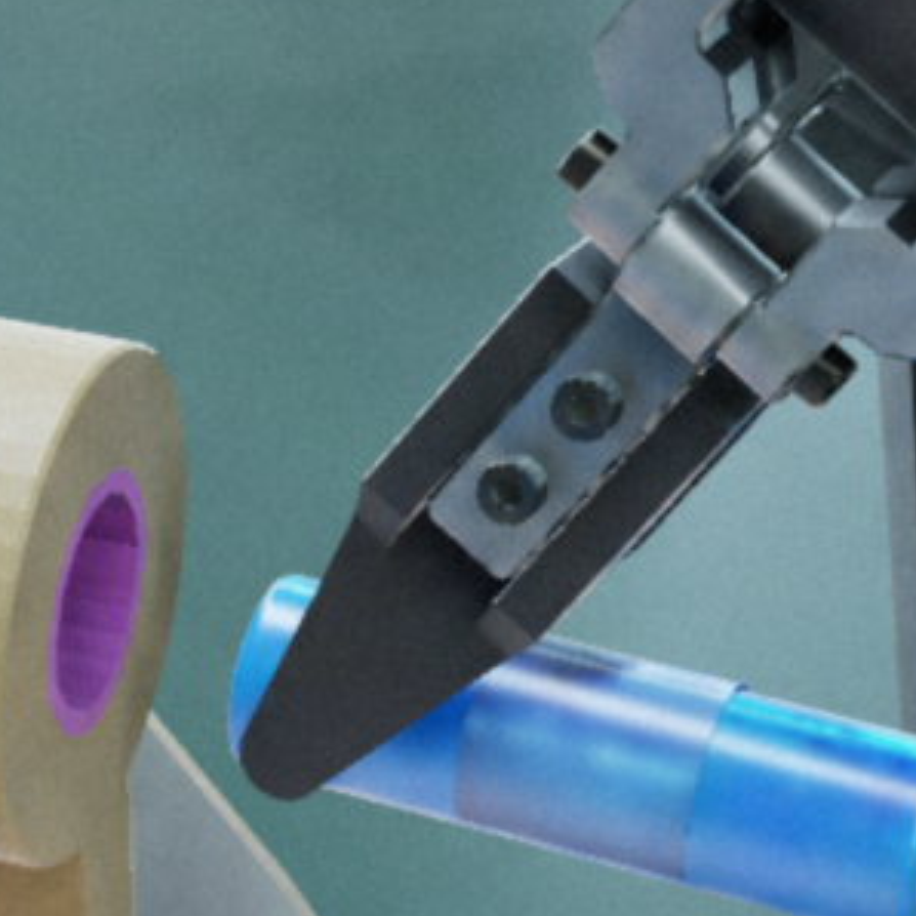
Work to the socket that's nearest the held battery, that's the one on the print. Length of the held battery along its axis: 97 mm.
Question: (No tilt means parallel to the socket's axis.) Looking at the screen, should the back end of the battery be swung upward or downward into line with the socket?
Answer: upward
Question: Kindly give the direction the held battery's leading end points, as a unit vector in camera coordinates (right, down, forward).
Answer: [-0.92, -0.24, 0.30]
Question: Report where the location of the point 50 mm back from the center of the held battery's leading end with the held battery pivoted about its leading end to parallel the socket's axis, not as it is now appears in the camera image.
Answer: (798, 770)
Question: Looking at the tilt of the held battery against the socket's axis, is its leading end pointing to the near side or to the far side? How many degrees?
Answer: Far side, 1°
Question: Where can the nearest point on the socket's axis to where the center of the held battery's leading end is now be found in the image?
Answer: (265, 638)
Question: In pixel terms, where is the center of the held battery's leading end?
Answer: (261, 667)
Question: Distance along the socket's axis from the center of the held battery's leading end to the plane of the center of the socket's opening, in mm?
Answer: 16.2 mm
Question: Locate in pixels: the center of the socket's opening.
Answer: (97, 606)
